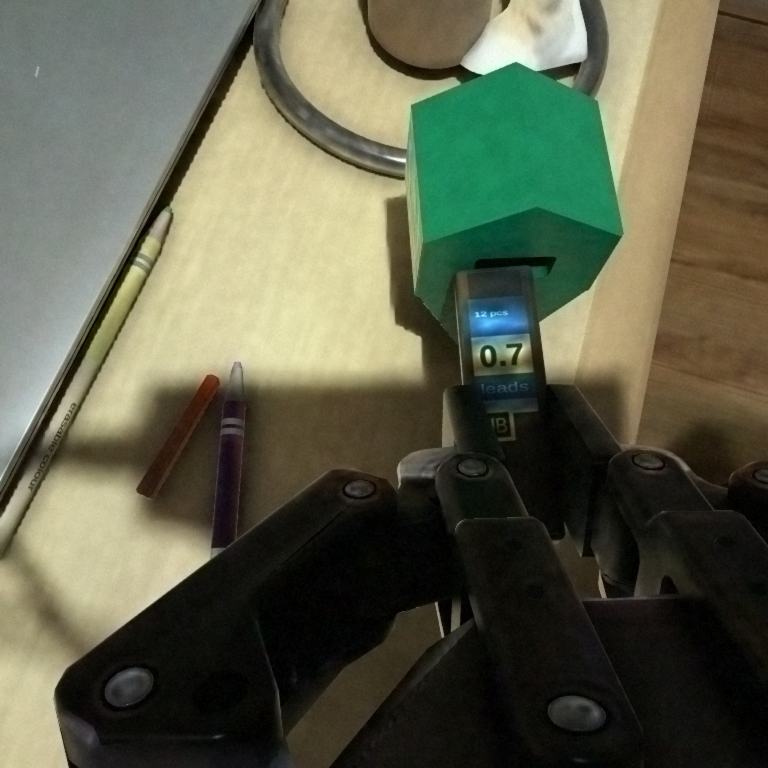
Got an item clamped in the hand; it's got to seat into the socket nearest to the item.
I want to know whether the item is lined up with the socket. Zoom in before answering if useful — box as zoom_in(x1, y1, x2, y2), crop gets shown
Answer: zoom_in(310, 230, 620, 540)
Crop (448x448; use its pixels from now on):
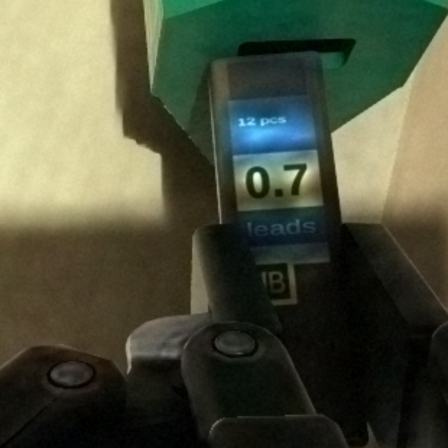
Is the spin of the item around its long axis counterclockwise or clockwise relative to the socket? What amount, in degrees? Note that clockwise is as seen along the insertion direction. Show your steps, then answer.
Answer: Across its leading end, its midline runs from [207, 68] to [319, 60]
Matched to the socket, that would run from [208, 65] to [318, 63]
So it's rolled about 7° counterclockwise
Answer: Counterclockwise, 7 degrees
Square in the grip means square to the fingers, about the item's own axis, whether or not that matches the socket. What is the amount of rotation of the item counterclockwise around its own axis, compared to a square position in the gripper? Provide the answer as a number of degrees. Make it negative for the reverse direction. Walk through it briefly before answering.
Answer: Across its leading end, its midline runs from [207, 68] to [319, 60]
Square in the fingers, that would run from [208, 66] to [318, 62]
So it's rolled about 6° counterclockwise
Answer: 6
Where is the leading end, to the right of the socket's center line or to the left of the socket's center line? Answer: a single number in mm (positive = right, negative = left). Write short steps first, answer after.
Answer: Leading end at [263, 64], socket at [293, 55]
Gap along the axis ≈ 0.8 mm
Pushed straight in, it lands at [262, 60]
Its miss has a component of 31.0 px left
Scale that way ≈ 5.97 px/mm
Offset = 31.0 / 5.97 = 5.2 mm
Answer: -5.2
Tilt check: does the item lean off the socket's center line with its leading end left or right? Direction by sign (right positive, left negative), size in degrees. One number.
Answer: 1
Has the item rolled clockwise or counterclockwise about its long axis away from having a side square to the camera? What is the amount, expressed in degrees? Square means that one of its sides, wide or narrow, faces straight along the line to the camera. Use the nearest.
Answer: Clockwise, 6 degrees
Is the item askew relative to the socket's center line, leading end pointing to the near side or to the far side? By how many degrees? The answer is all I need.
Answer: 0 degrees
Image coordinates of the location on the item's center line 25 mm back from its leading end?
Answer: [277, 201]
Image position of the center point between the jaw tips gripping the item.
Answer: [285, 275]
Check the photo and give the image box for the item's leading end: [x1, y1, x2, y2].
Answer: [207, 46, 321, 81]
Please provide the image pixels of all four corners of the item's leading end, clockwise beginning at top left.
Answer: [207, 55], [321, 46], [316, 72], [207, 81]
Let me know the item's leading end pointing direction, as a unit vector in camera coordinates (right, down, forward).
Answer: [-0.04, -0.94, 0.34]
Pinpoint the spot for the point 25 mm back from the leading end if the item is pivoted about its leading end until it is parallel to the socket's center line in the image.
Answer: [279, 200]
